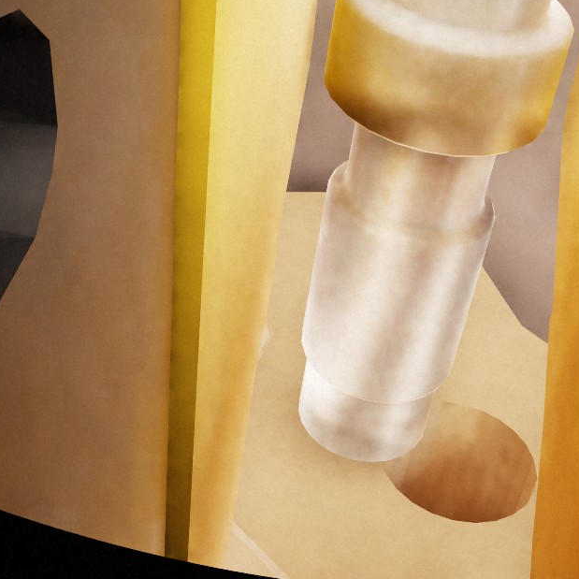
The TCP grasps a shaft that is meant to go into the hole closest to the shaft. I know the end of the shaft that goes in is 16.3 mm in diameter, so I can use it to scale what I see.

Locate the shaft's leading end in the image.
(361, 417)

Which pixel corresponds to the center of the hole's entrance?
(458, 458)

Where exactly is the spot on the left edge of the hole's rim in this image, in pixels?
(379, 436)

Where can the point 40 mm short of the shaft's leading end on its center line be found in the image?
(437, 99)

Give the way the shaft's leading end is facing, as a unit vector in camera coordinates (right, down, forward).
[-0.17, 0.80, 0.57]

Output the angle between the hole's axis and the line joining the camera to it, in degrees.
47 degrees

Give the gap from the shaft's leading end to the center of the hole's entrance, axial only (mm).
8 mm

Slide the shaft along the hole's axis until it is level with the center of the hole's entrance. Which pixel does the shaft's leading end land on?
(349, 469)

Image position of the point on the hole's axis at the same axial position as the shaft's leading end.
(473, 408)

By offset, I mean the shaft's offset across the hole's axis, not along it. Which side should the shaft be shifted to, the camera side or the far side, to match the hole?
The far side, 7 mm.

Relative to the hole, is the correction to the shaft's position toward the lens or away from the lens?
Away from the lens

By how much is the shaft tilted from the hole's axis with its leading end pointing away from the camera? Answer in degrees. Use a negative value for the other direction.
2

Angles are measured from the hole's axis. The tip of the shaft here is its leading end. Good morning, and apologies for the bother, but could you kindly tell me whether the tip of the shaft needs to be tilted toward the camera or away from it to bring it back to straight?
Toward

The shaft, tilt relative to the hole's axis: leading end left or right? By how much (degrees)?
Left, 1 degree

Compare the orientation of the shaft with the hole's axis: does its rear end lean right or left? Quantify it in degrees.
Right, 1 degree

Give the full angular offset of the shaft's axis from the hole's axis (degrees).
2 degrees
